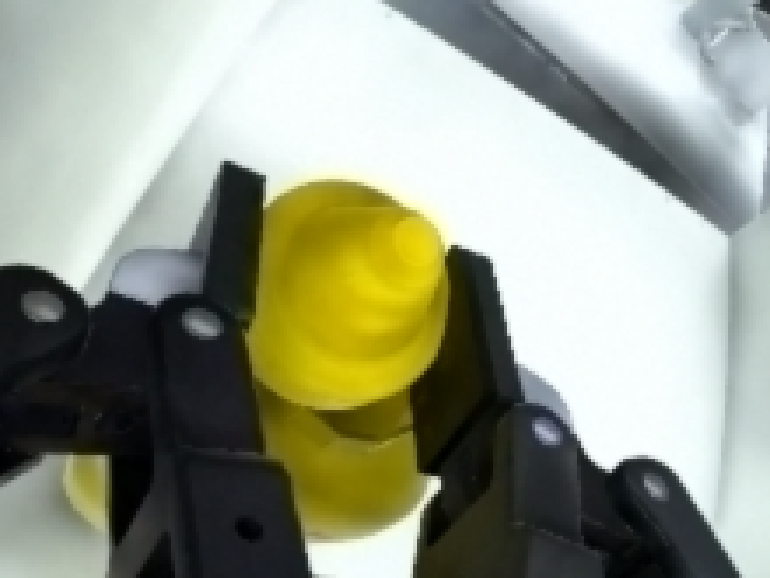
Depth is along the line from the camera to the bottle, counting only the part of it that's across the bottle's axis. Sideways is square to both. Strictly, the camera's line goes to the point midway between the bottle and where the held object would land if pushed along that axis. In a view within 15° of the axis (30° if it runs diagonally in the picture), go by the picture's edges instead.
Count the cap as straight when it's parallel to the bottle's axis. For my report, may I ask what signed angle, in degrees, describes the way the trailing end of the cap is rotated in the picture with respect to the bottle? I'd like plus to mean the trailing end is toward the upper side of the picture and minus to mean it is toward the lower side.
-6°
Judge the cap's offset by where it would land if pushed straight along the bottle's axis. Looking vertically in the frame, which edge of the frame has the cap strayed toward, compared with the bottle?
The top edge
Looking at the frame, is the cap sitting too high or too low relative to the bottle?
Too high
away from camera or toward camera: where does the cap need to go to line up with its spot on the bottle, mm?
away from camera, 5.7 mm
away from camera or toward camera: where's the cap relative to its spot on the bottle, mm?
toward camera, 5.7 mm
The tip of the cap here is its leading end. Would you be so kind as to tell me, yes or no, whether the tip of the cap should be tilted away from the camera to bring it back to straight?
No
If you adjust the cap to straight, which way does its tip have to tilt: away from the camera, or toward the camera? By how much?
Toward the camera, 9 degrees
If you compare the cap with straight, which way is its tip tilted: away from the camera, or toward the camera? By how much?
Away from the camera, 9 degrees
